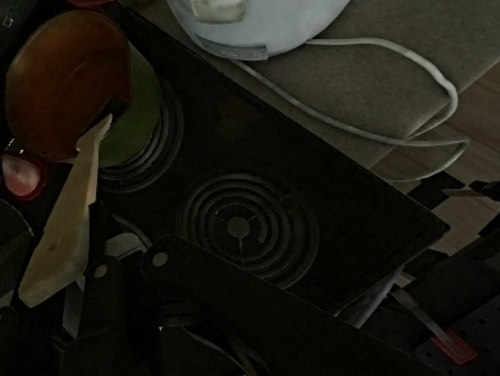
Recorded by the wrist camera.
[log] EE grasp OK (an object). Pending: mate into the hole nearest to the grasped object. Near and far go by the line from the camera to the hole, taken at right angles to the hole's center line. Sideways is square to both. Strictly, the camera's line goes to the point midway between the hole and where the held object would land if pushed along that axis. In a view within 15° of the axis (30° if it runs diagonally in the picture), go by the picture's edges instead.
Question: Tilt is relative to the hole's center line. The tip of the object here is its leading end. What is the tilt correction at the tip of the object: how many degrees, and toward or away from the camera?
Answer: 10° toward the camera

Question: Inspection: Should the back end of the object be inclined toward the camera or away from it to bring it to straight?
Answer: The back end should be inclined 10° away from the camera.

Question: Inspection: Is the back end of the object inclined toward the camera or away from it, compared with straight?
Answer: The back end is inclined 10° toward the camera.

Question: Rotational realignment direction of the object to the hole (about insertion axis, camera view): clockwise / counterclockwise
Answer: counterclockwise

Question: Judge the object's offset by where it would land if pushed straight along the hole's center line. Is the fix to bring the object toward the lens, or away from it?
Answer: Away from the lens, 4.5 mm.
